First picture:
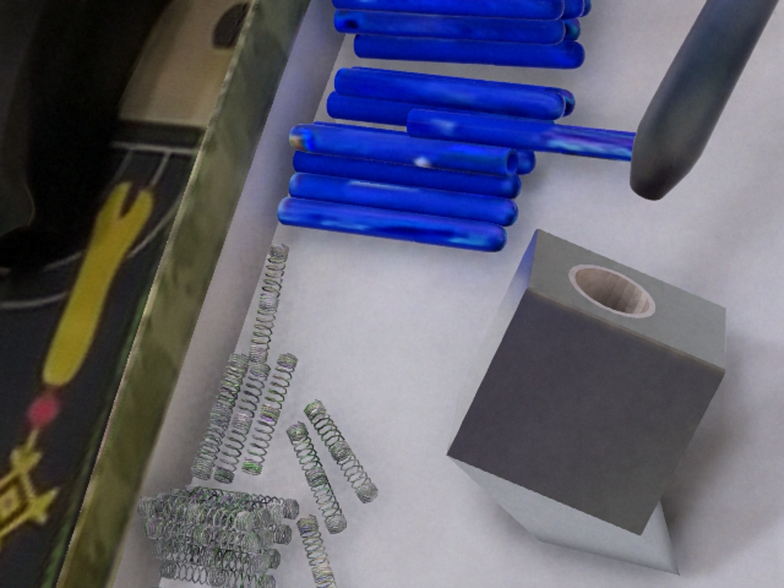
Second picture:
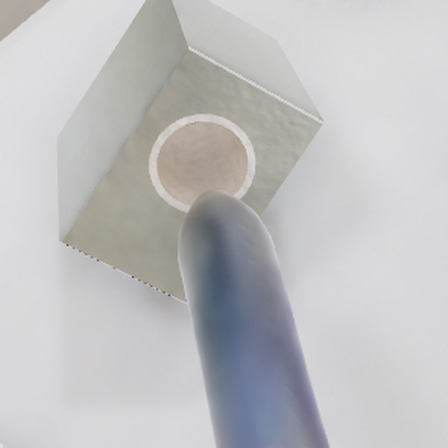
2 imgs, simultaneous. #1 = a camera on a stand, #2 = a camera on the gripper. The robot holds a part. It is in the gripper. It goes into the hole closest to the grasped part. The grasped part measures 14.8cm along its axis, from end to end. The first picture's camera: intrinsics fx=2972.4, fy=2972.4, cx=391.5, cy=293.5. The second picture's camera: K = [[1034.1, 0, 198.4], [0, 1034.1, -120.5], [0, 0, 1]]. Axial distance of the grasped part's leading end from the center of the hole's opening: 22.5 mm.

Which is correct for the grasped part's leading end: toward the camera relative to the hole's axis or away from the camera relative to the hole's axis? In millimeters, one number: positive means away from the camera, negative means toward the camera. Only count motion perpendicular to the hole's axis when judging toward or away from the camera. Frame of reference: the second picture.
-5.3
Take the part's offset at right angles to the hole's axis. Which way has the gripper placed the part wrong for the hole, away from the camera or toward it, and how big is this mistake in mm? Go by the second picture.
Toward the camera, 5.3 mm.
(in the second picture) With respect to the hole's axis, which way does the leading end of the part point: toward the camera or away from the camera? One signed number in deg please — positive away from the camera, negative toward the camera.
1.1
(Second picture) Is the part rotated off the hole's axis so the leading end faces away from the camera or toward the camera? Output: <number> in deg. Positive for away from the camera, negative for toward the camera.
1.1
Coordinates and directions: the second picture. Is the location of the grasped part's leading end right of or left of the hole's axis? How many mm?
Left, 0.2 mm
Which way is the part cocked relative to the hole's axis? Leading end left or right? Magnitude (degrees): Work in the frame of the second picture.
Right, 1.2°
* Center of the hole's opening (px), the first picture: x=612, y=290
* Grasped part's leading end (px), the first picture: x=644, y=193
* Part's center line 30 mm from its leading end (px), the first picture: x=712, y=57
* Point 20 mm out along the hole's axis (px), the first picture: x=655, y=203
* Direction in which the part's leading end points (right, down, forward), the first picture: [-0.38, 0.81, 0.45]
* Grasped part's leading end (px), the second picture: x=214, y=208
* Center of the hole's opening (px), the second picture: x=202, y=165
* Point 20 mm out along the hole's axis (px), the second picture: x=222, y=229
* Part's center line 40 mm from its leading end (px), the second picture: x=261, y=394
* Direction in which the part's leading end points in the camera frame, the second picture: [-0.12, -0.21, 0.97]
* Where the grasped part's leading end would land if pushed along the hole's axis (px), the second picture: x=193, y=138
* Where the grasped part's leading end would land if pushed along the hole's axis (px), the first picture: x=595, y=292
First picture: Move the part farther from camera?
Yes
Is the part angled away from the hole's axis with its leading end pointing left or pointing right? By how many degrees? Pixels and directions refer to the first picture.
Left, 0.4°
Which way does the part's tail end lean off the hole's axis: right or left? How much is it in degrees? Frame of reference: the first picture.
Right, 0.4°
